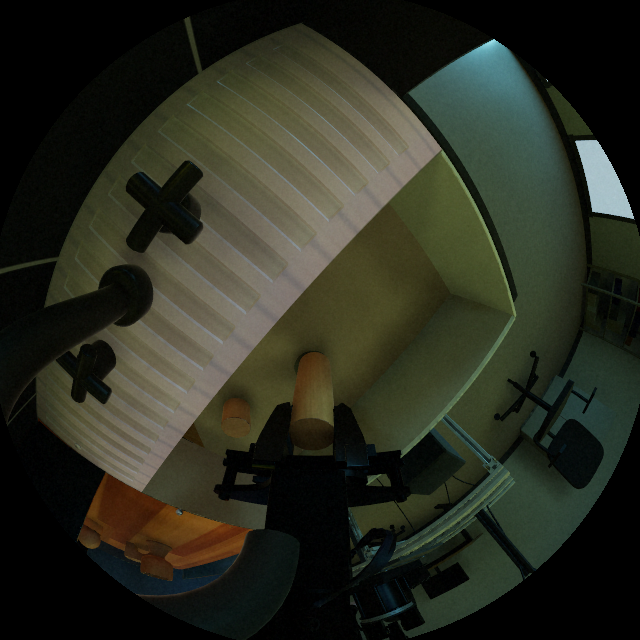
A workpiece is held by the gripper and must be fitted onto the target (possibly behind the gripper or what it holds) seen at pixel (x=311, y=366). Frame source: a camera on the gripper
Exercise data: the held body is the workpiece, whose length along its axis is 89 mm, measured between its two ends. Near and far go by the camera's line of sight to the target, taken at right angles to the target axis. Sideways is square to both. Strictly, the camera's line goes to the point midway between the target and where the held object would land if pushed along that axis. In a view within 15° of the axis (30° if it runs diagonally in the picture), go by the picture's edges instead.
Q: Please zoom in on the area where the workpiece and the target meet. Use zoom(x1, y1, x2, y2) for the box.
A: zoom(260, 310, 400, 450)
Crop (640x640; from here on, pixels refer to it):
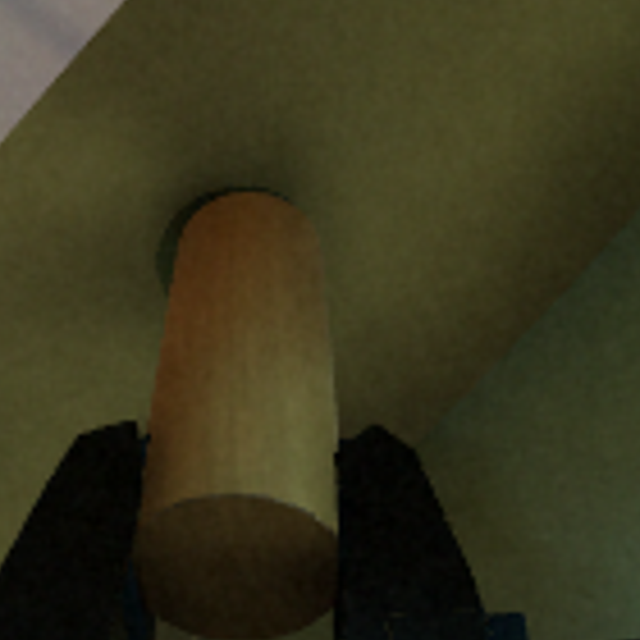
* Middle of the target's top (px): [235, 257]
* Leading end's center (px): [249, 255]
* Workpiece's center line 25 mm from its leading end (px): [247, 321]
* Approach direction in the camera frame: [-0.26, -0.31, 0.91]
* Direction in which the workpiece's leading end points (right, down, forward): [0.00, -0.29, 0.96]
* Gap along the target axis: 10.8 mm
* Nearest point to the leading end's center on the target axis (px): [247, 283]
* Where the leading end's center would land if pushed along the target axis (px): [237, 231]
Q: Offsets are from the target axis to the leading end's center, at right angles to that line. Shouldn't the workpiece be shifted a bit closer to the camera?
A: No
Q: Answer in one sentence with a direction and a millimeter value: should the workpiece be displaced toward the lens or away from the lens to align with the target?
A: It should be displaced 5.8 mm away from the lens.
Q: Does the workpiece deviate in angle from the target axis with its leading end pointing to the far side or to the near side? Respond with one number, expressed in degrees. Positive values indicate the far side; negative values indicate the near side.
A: +7
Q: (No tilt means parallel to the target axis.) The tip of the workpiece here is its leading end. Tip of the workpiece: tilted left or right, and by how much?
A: Right by 13°
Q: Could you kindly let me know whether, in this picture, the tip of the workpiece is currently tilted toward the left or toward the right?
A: The tip is tilted toward the right.
